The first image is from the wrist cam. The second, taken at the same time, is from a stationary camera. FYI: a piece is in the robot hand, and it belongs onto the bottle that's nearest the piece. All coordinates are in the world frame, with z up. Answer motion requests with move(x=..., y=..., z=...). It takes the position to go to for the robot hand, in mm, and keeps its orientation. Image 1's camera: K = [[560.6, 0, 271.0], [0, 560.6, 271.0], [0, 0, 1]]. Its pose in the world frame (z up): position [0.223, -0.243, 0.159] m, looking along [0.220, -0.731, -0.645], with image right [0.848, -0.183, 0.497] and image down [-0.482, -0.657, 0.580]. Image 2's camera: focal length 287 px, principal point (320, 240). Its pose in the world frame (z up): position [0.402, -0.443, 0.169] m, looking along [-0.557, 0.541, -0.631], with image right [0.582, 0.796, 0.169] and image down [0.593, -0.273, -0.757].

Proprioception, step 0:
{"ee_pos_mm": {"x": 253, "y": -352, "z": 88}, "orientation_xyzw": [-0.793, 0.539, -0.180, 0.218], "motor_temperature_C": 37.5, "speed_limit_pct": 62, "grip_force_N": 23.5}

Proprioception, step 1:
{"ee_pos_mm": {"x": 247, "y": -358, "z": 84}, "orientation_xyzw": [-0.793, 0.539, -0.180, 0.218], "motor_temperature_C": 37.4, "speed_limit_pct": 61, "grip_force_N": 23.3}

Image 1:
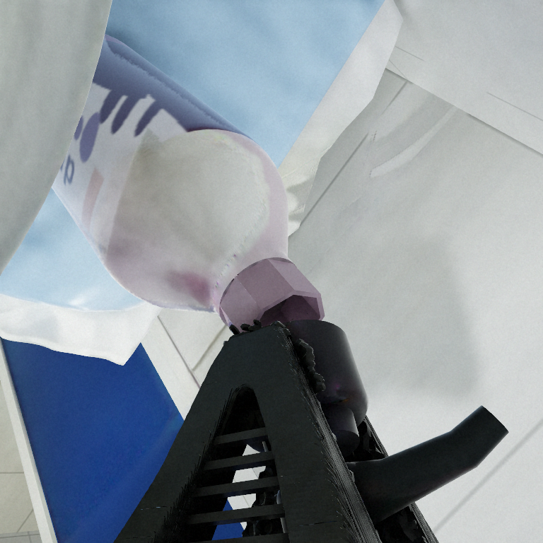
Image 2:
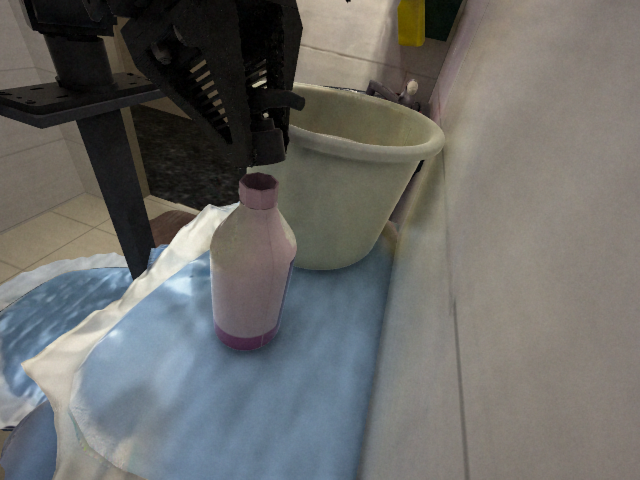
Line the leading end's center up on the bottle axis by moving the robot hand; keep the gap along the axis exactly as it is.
move(x=253, y=-362, z=84)

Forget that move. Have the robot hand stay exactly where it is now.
move(x=247, y=-358, z=84)

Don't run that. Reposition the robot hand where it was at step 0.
move(x=253, y=-352, z=88)
